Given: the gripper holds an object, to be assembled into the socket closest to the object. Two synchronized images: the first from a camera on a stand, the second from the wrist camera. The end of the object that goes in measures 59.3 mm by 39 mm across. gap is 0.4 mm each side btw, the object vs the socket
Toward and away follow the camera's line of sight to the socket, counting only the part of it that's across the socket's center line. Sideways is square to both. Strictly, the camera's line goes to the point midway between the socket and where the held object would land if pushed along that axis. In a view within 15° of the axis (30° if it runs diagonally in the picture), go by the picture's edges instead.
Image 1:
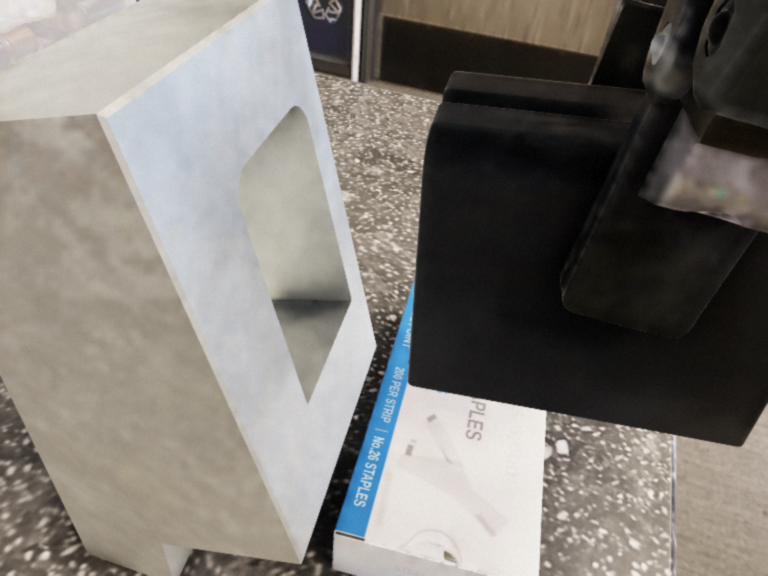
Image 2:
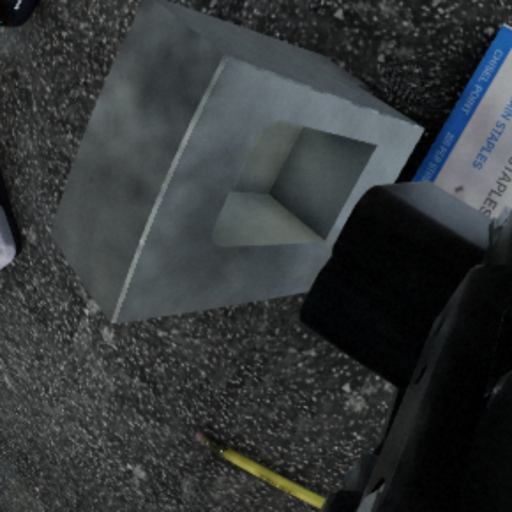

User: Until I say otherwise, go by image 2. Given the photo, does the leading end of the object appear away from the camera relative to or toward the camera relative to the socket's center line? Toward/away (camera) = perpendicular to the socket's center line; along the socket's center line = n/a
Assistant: toward
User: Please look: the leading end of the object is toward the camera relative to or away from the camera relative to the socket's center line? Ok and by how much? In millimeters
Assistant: 5.7 mm toward
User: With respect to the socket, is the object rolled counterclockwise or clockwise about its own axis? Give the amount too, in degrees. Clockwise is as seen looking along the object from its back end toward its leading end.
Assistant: 1.6° clockwise
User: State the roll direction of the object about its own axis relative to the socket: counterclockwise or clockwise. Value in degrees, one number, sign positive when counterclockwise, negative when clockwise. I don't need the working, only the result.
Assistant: -1.6
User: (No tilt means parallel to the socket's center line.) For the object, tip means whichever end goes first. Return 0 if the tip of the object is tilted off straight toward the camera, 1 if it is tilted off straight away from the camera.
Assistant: 0
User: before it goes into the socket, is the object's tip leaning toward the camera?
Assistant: yes
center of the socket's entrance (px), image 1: [304, 253]
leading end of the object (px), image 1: [427, 227]
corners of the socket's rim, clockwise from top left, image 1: [301, 95], [352, 300], [307, 405], [229, 179]
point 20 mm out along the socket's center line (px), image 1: [387, 253]
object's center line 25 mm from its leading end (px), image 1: [544, 243]
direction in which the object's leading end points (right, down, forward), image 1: [-0.98, -0.15, 0.16]
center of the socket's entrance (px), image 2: [299, 190]
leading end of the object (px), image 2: [366, 242]
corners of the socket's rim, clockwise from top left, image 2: [266, 116], [378, 144], [324, 241], [203, 247]
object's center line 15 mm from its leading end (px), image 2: [412, 272]
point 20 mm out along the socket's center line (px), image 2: [347, 228]
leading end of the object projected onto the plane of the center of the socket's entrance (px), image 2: [292, 183]
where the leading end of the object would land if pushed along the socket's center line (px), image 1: [302, 229]
